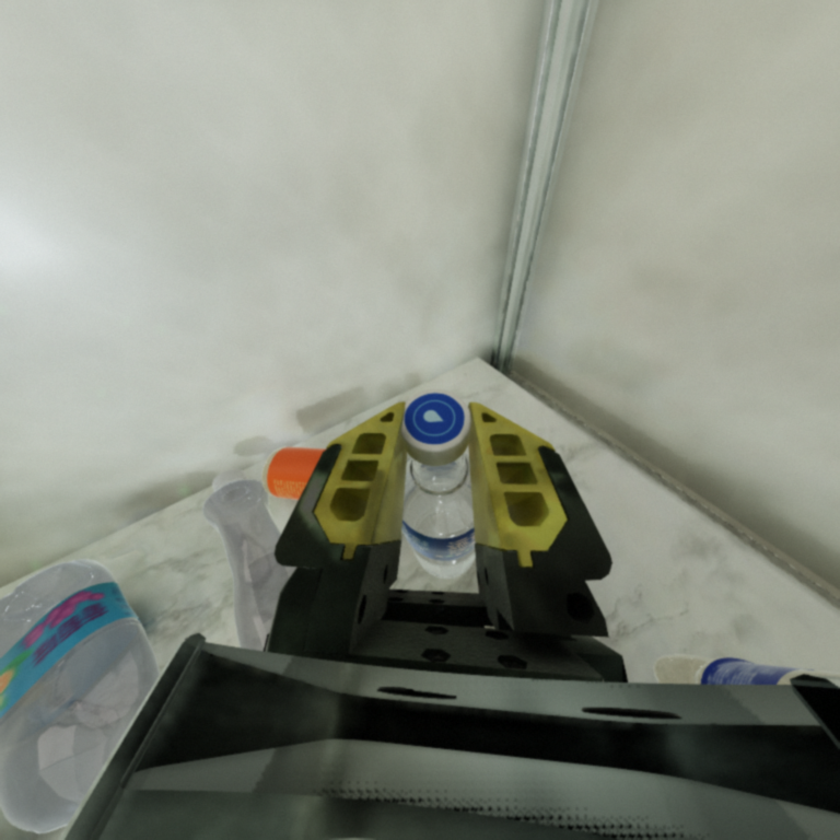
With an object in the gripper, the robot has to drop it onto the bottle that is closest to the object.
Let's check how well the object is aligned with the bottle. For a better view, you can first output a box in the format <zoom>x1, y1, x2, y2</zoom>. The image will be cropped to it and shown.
<zoom>390, 380, 510, 500</zoom>
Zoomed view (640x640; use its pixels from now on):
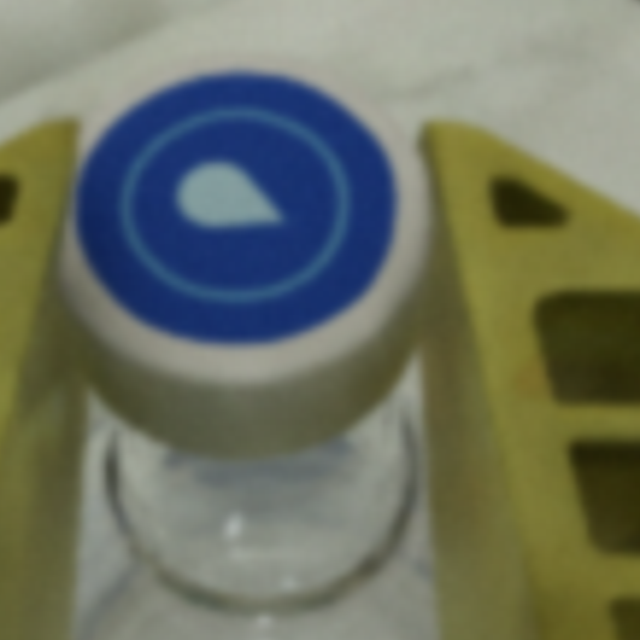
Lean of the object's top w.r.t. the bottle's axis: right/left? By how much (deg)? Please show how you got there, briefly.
Lower end at (241,291)
10 mm back along its center line: (237,234)
If it were straight, that would be at (235,217)
The difference has a component of 0.4 px right
At about 12.57 px/mm, that's 0.4 / 12.57 = 0.0 mm
Its top leans asin(0.0 / 10) = 0° that way
=> 0 degrees
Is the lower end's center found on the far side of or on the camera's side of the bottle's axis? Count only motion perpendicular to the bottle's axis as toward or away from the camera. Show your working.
Lower end at (241,291), bottle at (253,381)
Gap along the axis ≈ 10.1 mm
Pushed straight on, it lands at (247,357)
Its miss has a component of 24.6 px away from the camera
Scale that way ≈ 9.16 px/mm
Offset = 24.6 / 9.16 = 2.7 mm
=> far side
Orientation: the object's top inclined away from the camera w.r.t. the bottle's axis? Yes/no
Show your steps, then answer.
Lower end at (241,291)
10 mm back along its center line: (237,234)
If it were straight, that would be at (235,217)
The difference has a component of 16.0 px towards the camera
At about 9.57 px/mm, that's 16.0 / 9.57 = 1.7 mm
Its top leans asin(1.7 / 10) = 10° that way, so its lower end points away from the camera
=> no
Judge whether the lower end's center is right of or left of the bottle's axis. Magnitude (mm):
left, 0.4 mm
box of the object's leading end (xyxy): [64, 143, 424, 462]
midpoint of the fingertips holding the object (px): (238,150)
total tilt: 10 degrees
